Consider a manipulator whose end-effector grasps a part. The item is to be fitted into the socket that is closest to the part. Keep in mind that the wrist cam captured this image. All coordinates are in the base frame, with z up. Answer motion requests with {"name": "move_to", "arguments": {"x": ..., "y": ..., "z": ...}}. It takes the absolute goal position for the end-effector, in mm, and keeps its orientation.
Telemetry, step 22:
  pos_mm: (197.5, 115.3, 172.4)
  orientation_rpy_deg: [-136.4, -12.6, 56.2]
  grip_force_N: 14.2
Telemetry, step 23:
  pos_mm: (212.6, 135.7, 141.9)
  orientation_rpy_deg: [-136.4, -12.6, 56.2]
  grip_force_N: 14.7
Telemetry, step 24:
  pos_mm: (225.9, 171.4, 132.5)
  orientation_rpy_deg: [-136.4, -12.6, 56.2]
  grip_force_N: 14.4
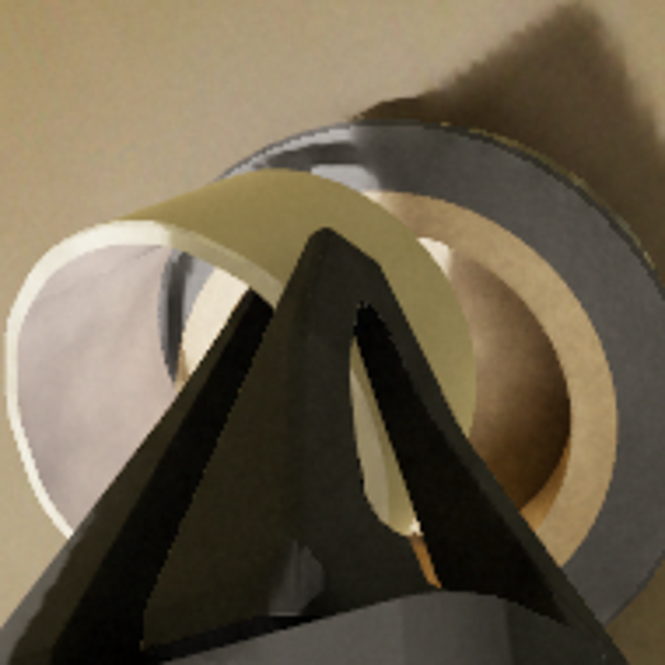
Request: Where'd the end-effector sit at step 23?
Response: (212.6, 135.7, 141.9)

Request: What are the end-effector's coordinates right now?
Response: (225.9, 171.4, 132.5)

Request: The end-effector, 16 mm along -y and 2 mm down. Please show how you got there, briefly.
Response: Now at (225.9, 171.4, 132.5)
Move by (0.0, -16.0, -2.0)
x: 225.9 + 0.0 = 225.9
y: 171.4 - 16.0 = 155.4
z: 132.5 - 2.0 = 130.5
Answer: {"name": "move_to", "arguments": {"x": 225.9, "y": 155.4, "z": 130.5}}
